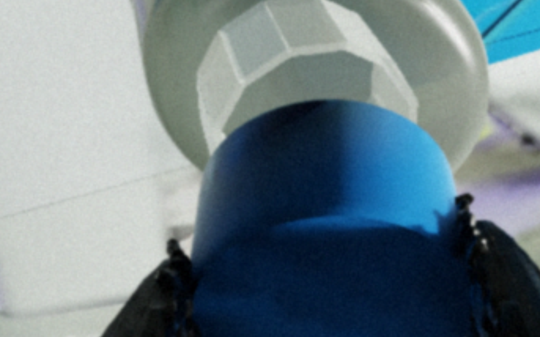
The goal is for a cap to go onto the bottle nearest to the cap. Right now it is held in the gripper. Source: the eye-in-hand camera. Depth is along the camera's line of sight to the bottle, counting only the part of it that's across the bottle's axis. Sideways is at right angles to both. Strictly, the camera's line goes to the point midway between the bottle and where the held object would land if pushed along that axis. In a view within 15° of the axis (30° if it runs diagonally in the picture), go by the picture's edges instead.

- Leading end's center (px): (327, 202)
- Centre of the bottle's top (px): (318, 139)
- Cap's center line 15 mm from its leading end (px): (331, 279)
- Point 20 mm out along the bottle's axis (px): (357, 220)
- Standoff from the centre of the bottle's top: 6.0 mm
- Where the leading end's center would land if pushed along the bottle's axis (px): (316, 179)
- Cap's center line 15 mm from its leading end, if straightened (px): (356, 269)
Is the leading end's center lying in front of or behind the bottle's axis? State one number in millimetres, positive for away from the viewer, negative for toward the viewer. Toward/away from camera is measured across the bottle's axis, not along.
7.0
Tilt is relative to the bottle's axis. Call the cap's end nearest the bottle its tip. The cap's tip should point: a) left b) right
a
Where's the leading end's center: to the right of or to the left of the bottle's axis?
Left
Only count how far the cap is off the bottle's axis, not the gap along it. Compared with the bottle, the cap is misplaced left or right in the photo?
Left
